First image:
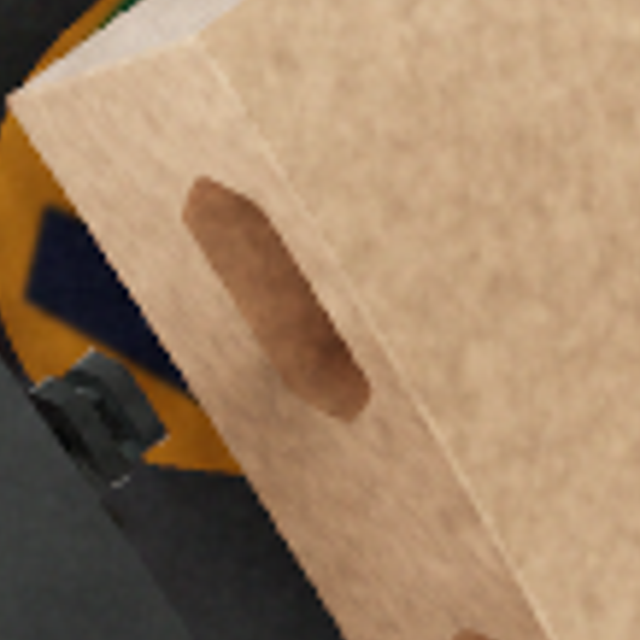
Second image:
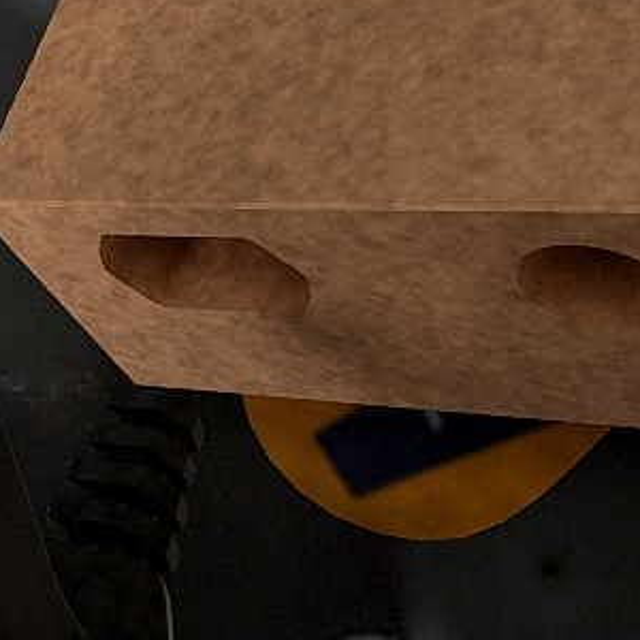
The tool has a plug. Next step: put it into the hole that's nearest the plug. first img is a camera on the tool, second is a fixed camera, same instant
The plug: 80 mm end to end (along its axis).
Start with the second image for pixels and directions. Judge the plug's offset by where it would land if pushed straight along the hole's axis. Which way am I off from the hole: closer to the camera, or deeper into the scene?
Deeper into the scene.

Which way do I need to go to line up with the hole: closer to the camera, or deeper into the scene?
Closer to the camera.
